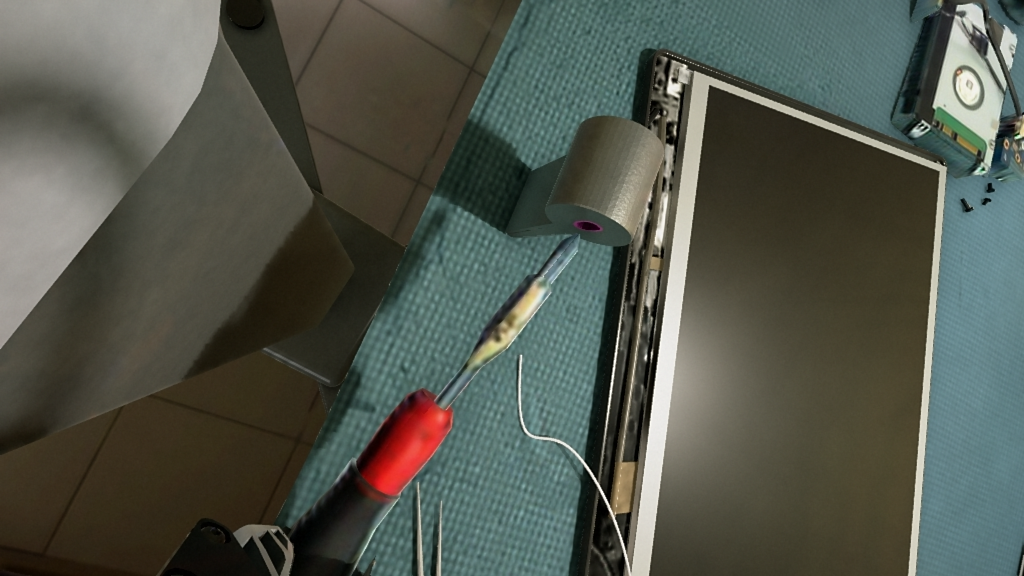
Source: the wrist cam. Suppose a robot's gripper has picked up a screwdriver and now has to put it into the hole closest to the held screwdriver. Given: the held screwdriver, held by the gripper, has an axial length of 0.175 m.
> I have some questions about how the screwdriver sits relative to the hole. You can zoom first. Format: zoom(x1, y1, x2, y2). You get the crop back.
zoom(520, 200, 630, 310)
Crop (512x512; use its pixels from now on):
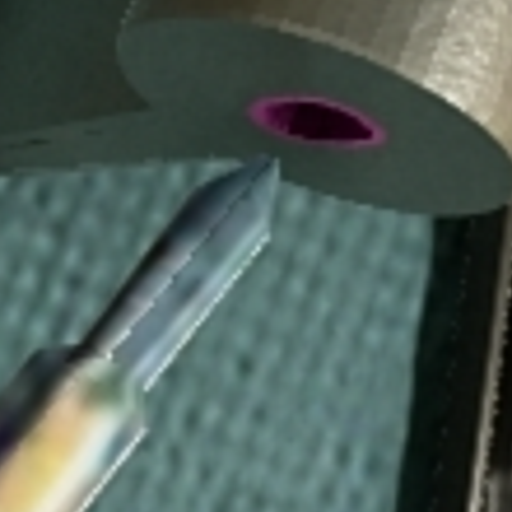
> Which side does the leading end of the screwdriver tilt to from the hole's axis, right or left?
right
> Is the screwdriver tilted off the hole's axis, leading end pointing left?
no
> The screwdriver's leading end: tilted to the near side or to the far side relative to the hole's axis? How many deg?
2.8° to the near side
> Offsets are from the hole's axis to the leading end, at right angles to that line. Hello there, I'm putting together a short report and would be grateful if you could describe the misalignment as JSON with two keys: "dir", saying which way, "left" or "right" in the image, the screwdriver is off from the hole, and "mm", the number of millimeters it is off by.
{"dir": "left", "mm": 2.0}
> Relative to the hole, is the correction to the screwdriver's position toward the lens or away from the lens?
Toward the lens
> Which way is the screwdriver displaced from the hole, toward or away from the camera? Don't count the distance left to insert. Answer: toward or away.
away
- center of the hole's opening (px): (313, 122)
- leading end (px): (270, 157)
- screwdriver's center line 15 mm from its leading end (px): (149, 321)
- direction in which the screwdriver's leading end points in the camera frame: [0.59, -0.80, 0.07]
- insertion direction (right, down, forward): [0.38, -0.91, 0.15]
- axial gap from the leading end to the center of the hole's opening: 2.4 mm
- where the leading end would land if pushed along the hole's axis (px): (281, 128)
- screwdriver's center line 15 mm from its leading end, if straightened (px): (196, 344)
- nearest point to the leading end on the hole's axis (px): (301, 152)
